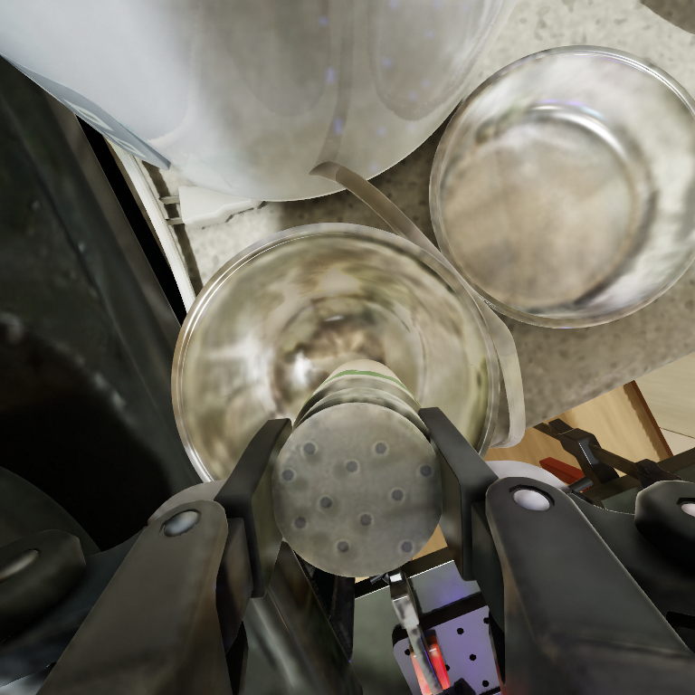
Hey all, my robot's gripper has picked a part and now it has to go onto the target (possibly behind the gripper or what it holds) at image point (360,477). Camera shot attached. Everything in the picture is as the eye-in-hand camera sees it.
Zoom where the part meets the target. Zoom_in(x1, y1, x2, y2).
zoom_in(220, 310, 540, 630)
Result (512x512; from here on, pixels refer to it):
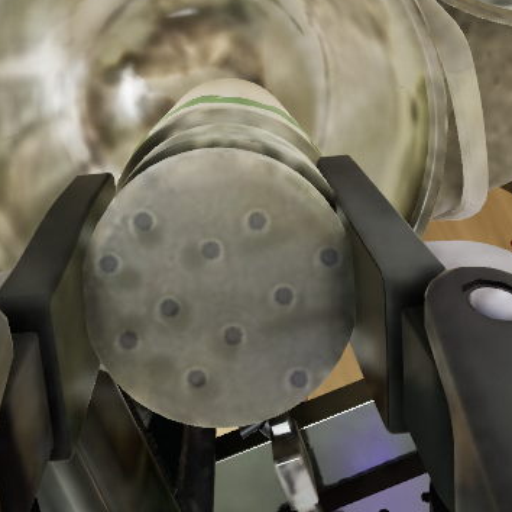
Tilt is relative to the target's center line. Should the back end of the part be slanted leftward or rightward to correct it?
It should be slanted leftward.
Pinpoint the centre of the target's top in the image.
(225, 267)
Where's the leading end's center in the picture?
(218, 276)
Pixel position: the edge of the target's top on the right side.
(360, 276)
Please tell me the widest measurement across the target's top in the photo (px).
266 px
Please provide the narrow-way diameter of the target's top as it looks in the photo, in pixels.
256 px
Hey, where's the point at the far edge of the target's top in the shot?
(220, 397)
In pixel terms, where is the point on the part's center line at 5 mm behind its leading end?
(219, 294)
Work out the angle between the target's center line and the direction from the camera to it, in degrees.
27°
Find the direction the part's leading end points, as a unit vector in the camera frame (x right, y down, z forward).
[0.00, -0.03, 1.00]
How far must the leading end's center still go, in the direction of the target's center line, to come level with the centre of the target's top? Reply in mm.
2.7 mm
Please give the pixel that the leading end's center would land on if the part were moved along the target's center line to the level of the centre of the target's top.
(219, 266)
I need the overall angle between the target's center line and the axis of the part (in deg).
3°
